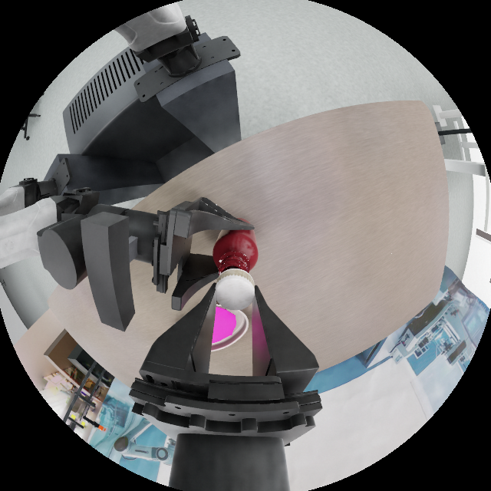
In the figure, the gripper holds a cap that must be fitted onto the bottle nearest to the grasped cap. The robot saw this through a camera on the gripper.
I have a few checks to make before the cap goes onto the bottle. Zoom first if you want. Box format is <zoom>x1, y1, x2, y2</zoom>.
<zoom>190, 240, 290, 340</zoom>
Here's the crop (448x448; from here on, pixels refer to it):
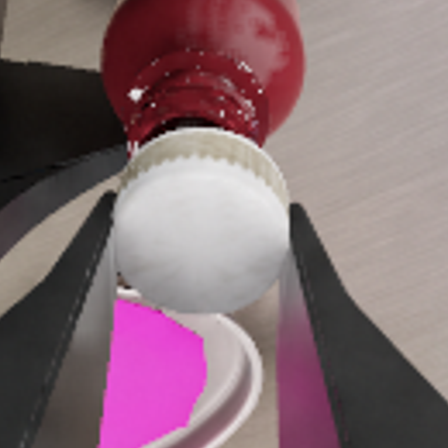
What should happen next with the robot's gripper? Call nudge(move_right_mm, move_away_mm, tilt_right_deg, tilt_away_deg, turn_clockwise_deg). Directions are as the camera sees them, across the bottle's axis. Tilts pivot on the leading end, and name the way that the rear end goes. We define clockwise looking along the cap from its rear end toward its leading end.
nudge(-3.1, 4.4, 0, 1, 0)
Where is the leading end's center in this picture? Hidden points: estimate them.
(202, 202)
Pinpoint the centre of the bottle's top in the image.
(190, 163)
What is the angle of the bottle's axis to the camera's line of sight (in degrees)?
31
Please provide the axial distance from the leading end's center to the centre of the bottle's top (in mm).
20.3
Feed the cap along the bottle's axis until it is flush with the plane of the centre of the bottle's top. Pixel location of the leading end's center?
(207, 146)
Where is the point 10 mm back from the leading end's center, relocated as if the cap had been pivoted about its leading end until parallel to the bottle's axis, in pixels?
(199, 235)
